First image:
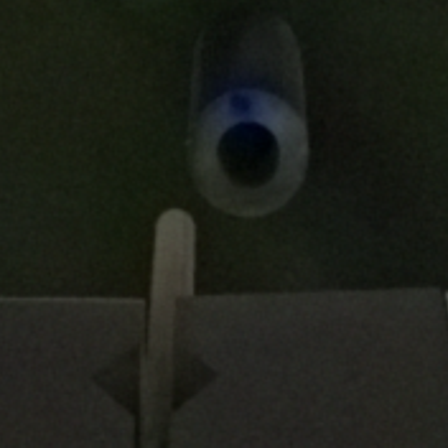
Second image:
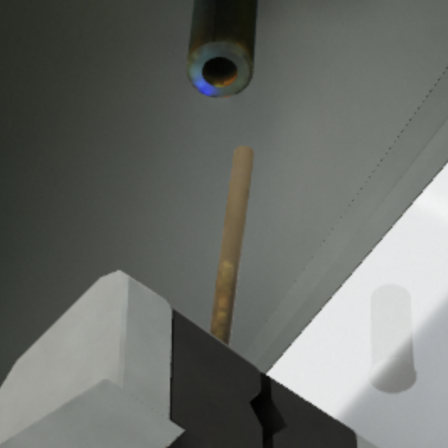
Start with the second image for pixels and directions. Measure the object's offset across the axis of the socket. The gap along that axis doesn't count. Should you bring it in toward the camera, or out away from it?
In toward the camera

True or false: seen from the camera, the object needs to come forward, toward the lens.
True

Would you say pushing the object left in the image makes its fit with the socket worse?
No

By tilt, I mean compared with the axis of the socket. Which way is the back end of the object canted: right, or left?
It's canted left.

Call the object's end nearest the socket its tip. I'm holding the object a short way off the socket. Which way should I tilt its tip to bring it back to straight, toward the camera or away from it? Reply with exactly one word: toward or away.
away

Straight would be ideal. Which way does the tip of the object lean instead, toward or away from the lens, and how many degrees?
Toward the lens, 2°

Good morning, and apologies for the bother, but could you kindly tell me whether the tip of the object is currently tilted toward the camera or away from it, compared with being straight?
Toward
